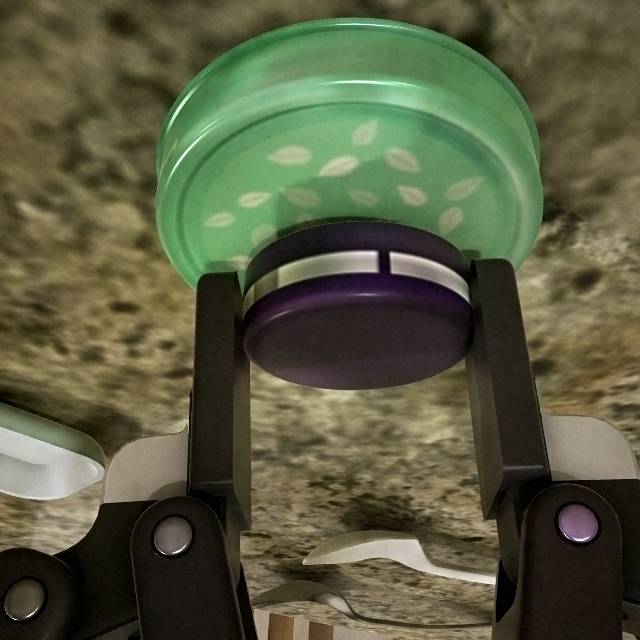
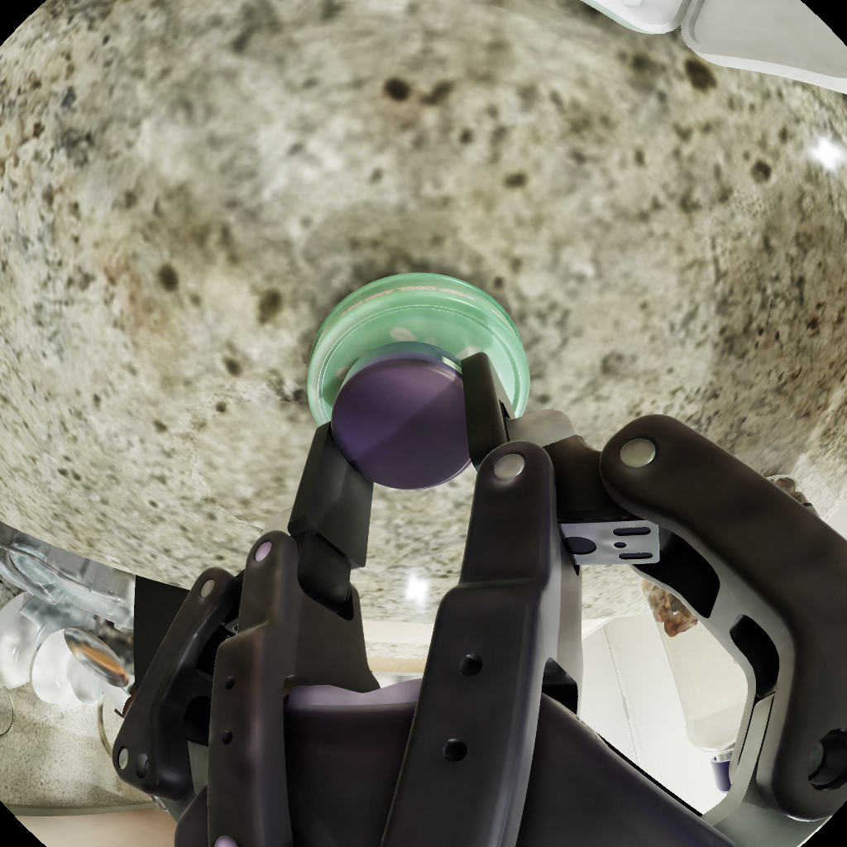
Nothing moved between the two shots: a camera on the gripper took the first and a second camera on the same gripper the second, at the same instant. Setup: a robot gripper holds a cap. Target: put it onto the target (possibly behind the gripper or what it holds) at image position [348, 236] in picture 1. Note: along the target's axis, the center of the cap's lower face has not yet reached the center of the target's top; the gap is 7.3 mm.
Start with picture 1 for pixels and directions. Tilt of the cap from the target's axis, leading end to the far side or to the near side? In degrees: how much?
near side, 9.1°
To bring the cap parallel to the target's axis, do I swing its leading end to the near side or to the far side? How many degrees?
far side, 9.1°
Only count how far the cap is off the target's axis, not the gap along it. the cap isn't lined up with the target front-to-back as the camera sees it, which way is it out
back, away from the camera
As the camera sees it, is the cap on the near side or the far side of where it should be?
the far side
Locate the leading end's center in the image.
(356, 280)
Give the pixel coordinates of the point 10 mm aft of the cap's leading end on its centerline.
(358, 332)
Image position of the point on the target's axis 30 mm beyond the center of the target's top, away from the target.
(351, 382)
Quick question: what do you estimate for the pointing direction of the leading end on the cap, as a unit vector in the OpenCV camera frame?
[-0.01, -0.90, 0.43]
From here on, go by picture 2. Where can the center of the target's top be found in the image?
(419, 399)
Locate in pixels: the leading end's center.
(410, 407)
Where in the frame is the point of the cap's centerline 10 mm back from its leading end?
(407, 426)
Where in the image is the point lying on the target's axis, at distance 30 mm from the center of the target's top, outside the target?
(424, 472)
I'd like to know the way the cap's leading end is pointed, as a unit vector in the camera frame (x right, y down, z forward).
[0.03, -0.53, 0.85]
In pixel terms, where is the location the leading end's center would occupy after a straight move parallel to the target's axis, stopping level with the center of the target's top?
(409, 392)
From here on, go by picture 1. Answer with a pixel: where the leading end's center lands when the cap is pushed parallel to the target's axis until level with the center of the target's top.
(355, 249)
